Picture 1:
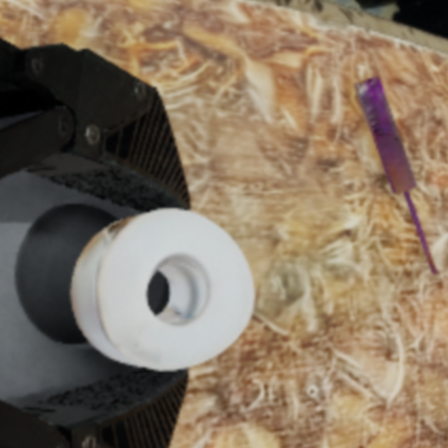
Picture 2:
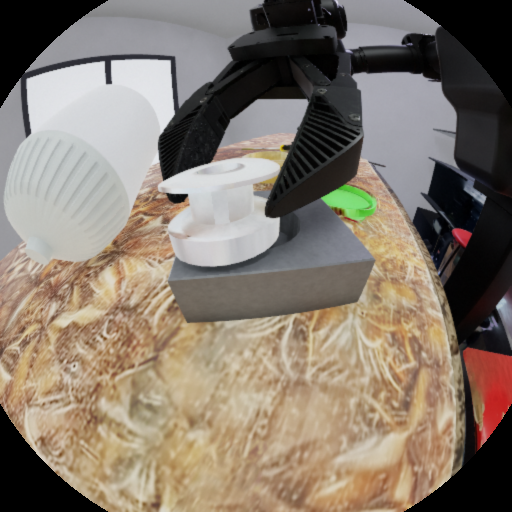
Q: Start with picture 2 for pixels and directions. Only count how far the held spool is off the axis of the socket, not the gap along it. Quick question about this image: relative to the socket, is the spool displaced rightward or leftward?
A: It's displaced leftward.
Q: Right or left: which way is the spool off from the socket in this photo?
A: It's off to the left.
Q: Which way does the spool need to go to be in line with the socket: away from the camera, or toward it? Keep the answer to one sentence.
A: It needs to go away from the camera.
